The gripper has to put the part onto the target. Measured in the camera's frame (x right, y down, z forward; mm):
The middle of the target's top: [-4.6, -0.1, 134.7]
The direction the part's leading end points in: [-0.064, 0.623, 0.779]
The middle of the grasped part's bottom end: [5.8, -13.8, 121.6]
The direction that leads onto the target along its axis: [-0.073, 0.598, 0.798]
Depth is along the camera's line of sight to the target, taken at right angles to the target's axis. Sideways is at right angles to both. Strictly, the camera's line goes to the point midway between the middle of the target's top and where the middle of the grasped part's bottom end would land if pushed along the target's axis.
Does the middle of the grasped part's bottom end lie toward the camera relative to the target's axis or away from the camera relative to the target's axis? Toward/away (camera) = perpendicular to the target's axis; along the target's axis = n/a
away
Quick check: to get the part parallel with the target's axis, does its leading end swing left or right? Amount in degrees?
1 degree left
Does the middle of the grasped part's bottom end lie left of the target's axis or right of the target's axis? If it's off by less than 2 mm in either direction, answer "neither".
right
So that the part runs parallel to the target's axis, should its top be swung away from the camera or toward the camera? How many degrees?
2 degrees toward
